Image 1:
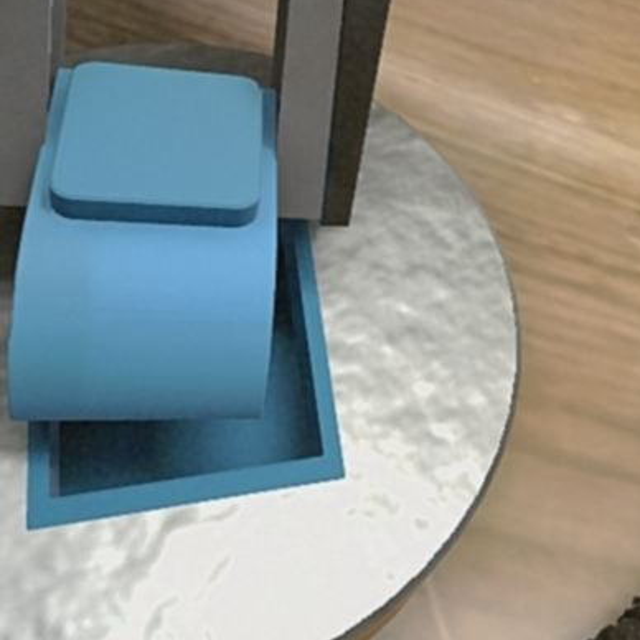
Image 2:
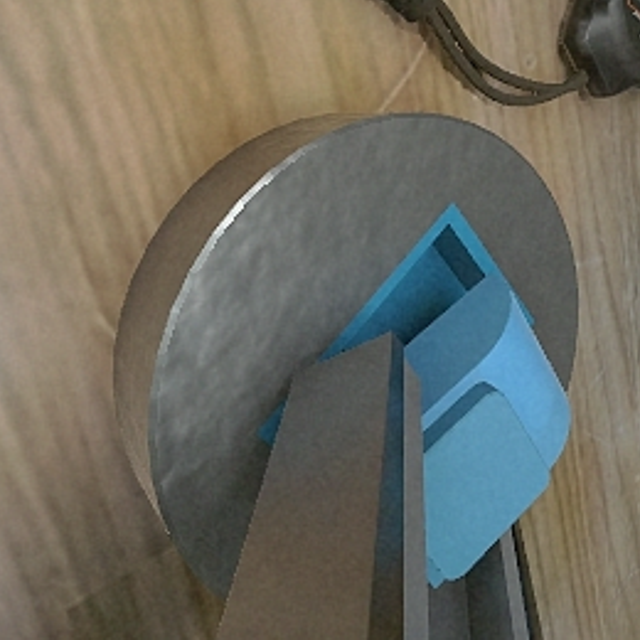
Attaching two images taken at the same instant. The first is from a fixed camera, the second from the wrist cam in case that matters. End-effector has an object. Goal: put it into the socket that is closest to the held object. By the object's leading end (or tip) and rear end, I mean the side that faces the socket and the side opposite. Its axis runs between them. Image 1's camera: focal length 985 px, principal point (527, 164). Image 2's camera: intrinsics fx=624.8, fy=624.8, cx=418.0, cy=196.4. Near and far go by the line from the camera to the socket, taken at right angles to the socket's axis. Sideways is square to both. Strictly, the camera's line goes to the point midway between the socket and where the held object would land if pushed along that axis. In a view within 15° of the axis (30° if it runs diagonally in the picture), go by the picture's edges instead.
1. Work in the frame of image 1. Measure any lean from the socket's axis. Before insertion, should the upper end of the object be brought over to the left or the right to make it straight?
left
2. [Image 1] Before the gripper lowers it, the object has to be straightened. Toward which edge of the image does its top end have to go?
Left
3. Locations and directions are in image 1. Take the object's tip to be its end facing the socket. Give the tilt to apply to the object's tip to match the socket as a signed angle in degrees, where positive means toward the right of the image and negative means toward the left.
+3°
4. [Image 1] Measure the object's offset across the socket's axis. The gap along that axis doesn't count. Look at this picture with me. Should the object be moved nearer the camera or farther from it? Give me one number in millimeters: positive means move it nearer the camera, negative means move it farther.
+2 mm
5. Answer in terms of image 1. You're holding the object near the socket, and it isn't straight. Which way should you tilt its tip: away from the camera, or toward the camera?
away
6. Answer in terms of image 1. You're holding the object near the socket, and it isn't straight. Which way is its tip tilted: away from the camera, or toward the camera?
toward
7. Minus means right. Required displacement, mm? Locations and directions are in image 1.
-4 mm
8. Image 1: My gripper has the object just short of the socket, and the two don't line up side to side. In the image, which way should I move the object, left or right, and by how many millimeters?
Right, 4 mm
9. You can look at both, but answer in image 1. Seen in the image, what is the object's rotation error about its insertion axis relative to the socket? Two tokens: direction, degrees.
clockwise 7
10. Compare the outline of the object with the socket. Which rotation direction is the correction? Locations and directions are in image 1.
Counterclockwise
